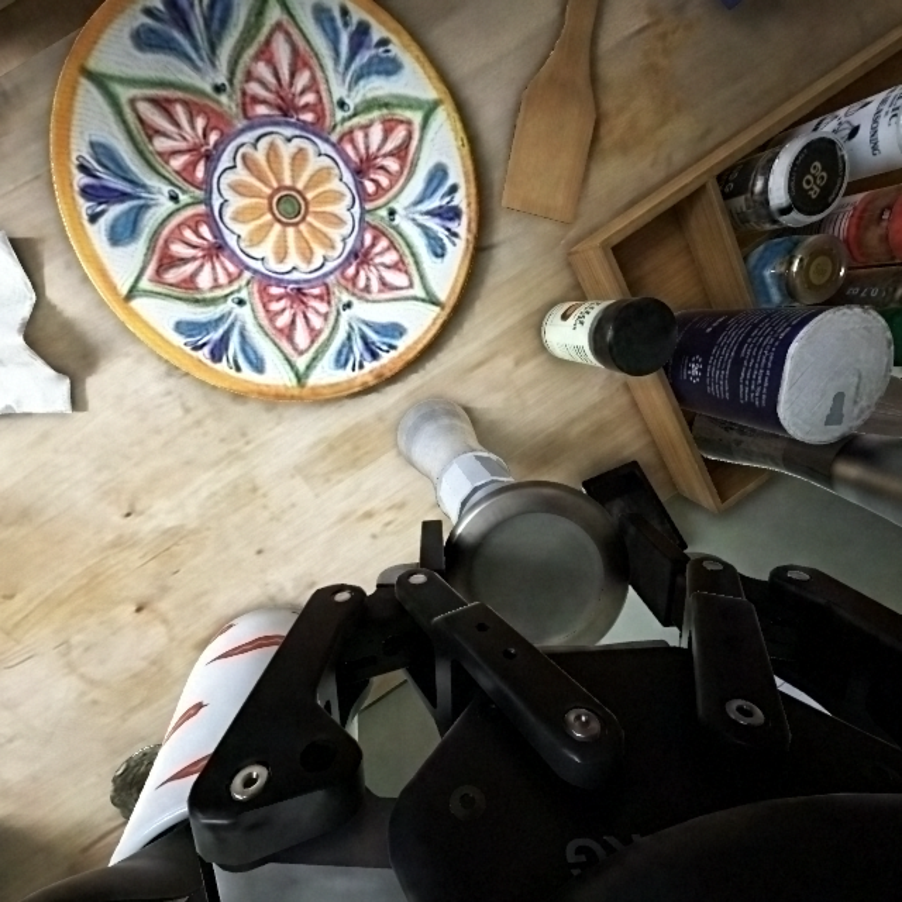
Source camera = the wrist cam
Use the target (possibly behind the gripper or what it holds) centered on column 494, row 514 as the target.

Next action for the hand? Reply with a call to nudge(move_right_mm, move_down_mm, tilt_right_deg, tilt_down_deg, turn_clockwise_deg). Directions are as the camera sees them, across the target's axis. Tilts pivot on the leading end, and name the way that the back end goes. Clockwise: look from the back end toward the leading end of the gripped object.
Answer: nudge(0.8, 2.5, 11, 12, 0)
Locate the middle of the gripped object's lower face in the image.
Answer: [509, 531]
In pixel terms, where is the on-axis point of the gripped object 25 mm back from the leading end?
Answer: [518, 546]
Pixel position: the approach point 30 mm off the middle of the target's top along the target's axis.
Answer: [514, 541]
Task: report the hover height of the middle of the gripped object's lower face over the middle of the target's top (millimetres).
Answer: 24.5
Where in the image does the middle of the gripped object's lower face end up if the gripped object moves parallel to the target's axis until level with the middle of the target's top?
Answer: [493, 510]
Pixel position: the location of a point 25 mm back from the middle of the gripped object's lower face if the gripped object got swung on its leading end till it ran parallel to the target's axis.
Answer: [529, 557]
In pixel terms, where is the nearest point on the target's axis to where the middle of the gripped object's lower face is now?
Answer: [510, 535]
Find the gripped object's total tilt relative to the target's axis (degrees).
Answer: 16.1
